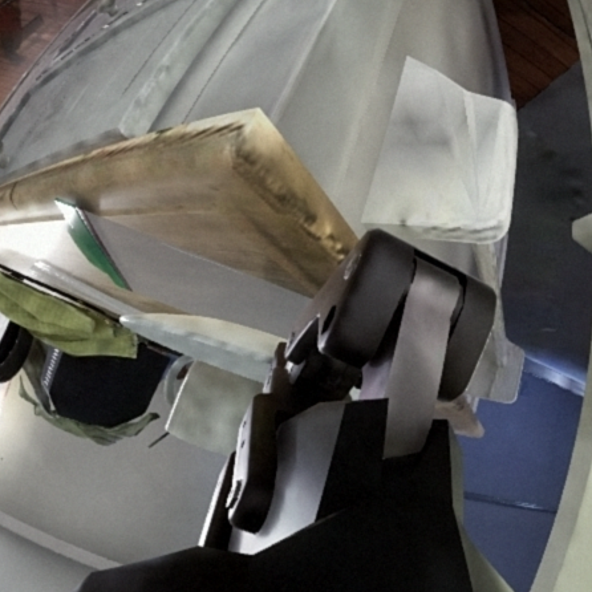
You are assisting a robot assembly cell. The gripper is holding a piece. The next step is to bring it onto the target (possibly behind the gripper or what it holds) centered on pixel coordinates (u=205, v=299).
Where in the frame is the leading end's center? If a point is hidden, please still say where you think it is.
[268, 346]

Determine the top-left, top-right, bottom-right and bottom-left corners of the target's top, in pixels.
[33, 192], [401, 334], [301, 356], [103, 280]

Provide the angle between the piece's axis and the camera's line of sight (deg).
82 deg

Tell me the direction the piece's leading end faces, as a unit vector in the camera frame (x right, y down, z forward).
[0.30, -0.92, 0.24]

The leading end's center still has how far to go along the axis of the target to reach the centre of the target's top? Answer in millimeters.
14.1 mm

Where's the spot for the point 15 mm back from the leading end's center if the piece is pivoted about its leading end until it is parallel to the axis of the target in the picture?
[260, 370]

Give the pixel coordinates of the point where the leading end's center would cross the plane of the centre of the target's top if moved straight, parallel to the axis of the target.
[276, 324]

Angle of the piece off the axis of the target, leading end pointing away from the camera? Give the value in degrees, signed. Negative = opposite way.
0

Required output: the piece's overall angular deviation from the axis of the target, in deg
1 deg
